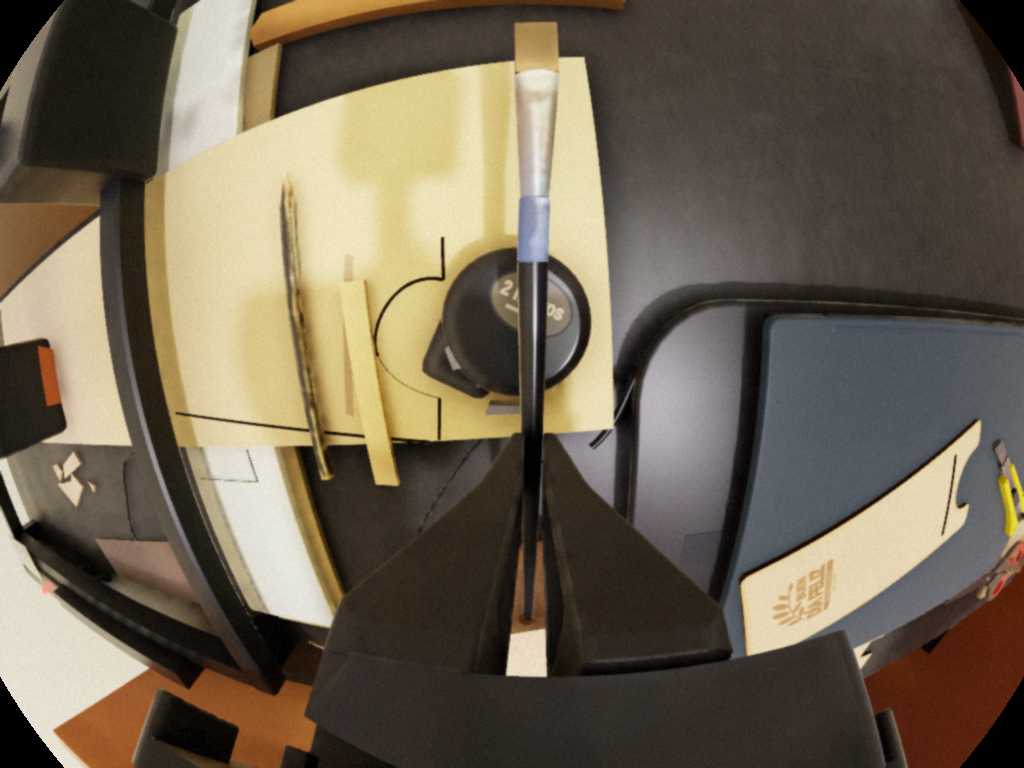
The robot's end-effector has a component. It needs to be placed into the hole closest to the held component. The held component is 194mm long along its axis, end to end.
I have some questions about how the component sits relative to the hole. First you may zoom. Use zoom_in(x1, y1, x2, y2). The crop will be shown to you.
zoom_in(470, 560, 570, 660)
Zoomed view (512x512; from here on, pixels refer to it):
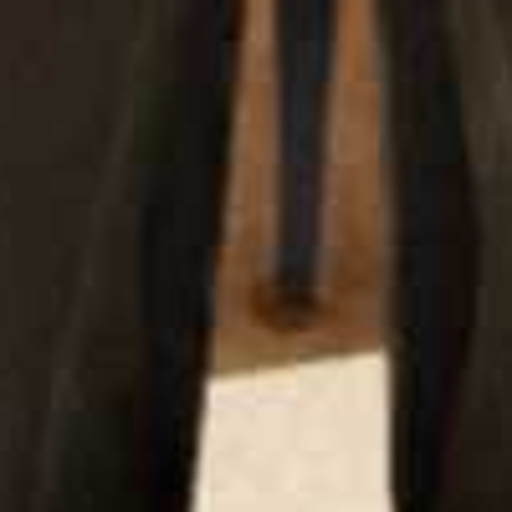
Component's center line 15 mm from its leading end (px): (302, 166)
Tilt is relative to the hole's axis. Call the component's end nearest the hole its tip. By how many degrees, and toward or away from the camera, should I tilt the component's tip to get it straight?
4 degrees, toward the camera.
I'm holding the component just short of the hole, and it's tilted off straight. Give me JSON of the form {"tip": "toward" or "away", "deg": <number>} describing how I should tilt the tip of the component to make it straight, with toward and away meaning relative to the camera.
{"tip": "toward", "deg": 4}
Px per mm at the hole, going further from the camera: 9.3
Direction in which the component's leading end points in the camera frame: [0.00, 0.95, 0.32]
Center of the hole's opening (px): (288, 302)
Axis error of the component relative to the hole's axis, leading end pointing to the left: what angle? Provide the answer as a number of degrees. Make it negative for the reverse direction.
0
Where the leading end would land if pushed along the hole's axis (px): (296, 303)
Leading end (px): (297, 293)
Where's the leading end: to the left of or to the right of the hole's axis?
Right
